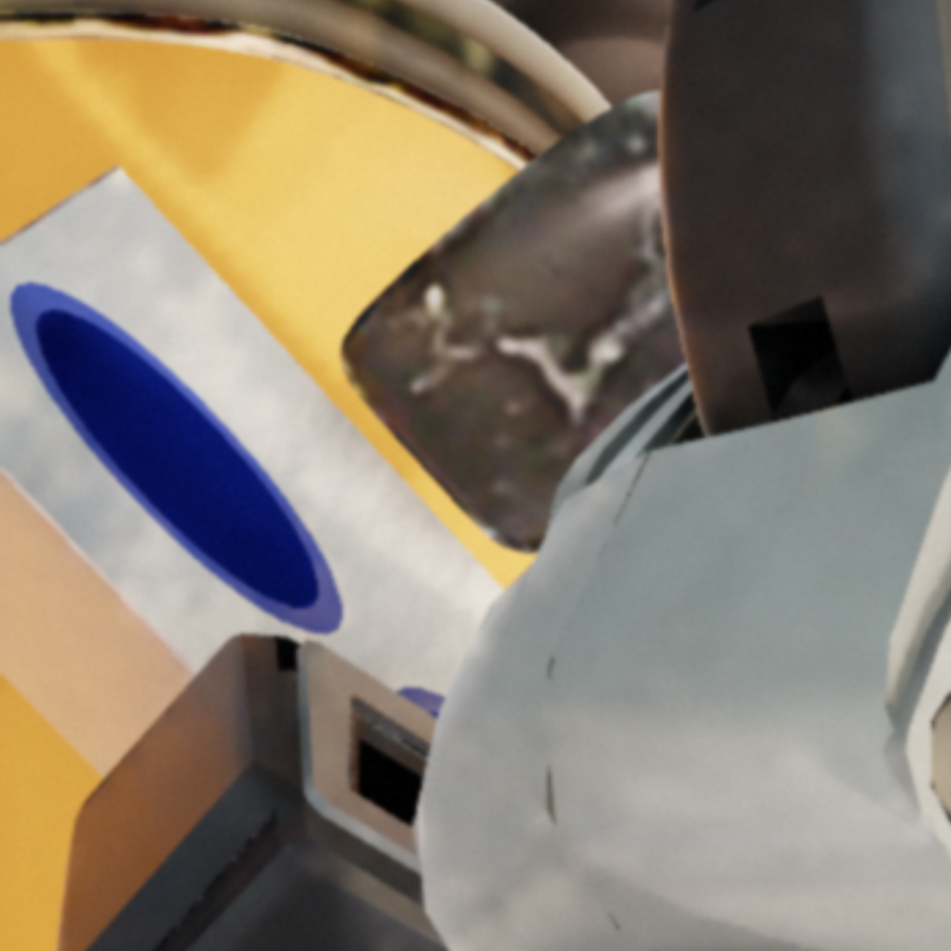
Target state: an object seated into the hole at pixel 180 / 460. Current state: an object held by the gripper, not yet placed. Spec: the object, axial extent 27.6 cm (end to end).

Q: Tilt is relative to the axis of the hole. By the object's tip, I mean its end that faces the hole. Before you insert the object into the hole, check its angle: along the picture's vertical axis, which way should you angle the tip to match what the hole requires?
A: Up
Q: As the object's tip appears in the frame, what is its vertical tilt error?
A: Tip tilted down
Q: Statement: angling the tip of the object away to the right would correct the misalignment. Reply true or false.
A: true
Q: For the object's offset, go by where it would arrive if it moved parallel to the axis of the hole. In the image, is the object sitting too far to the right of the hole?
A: Yes
